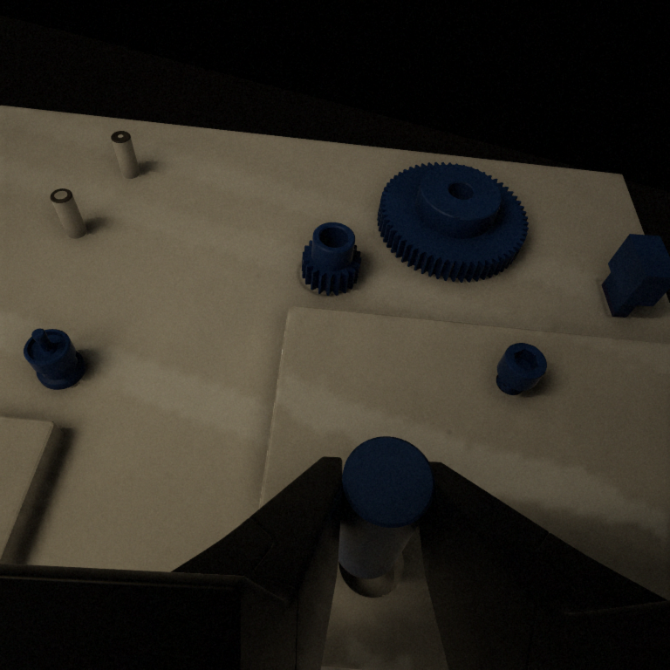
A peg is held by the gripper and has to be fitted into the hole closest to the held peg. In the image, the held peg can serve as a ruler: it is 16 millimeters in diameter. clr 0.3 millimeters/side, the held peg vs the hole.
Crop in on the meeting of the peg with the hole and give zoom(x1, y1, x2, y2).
zoom(280, 440, 460, 620)
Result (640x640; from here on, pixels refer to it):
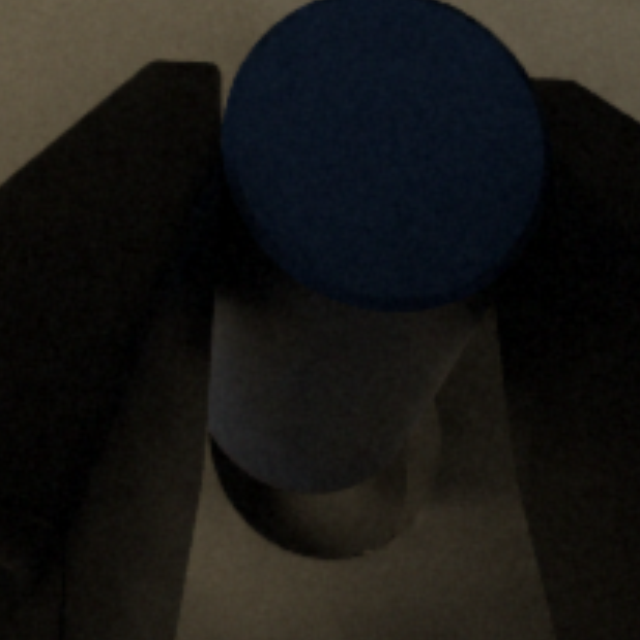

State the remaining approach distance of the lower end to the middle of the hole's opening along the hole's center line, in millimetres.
Hard to tell from nearly end-on: probably 2 to 18 mm. A side view would help.

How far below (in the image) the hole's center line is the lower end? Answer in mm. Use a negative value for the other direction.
-2

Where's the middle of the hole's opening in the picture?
(325, 431)

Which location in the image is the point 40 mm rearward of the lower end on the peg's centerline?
(368, 196)

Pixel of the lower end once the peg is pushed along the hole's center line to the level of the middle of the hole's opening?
(292, 401)

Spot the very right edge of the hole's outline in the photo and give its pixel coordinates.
(439, 433)

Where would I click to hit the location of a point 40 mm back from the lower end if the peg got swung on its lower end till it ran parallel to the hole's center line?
(406, 185)

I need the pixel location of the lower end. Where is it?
(308, 371)

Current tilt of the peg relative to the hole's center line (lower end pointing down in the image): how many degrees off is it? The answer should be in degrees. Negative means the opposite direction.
-1

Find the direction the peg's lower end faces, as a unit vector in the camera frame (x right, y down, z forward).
[-0.03, 0.55, 0.83]

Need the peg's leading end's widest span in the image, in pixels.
242 px

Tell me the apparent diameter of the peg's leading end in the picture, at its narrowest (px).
227 px

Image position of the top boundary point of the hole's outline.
(320, 312)

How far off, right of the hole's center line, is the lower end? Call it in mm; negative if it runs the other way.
-2

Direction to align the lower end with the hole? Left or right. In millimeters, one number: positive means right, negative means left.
2

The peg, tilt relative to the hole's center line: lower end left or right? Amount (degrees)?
right, 3°

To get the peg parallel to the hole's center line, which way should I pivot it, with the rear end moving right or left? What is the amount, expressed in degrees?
right, 3°
